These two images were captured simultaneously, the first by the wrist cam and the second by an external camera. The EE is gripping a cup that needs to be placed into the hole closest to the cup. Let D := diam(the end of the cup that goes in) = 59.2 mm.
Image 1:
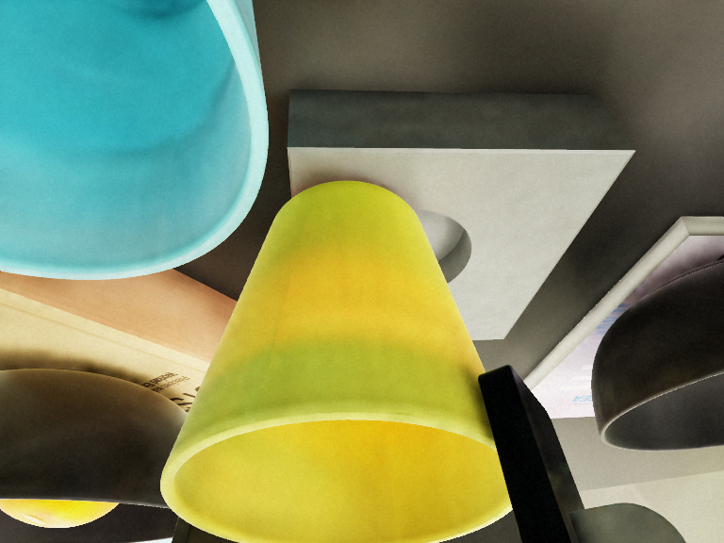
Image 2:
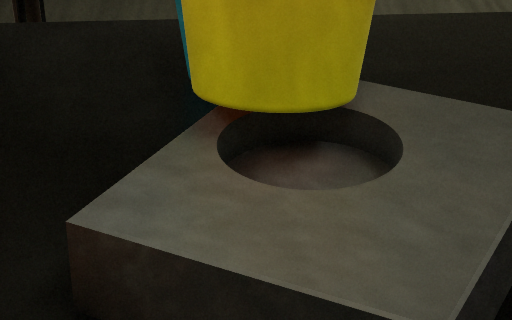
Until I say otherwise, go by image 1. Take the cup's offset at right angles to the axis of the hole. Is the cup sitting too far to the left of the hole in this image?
Yes
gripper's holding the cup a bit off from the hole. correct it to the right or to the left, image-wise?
to the right
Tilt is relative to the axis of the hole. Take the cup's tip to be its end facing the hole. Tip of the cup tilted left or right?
Right
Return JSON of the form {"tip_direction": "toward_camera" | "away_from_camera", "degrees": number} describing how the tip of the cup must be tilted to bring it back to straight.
{"tip_direction": "toward_camera", "degrees": 11}
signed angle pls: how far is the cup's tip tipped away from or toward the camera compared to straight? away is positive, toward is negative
+11°
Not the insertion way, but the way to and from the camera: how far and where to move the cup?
21 mm farther from the camera
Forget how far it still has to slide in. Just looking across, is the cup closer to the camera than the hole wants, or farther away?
closer
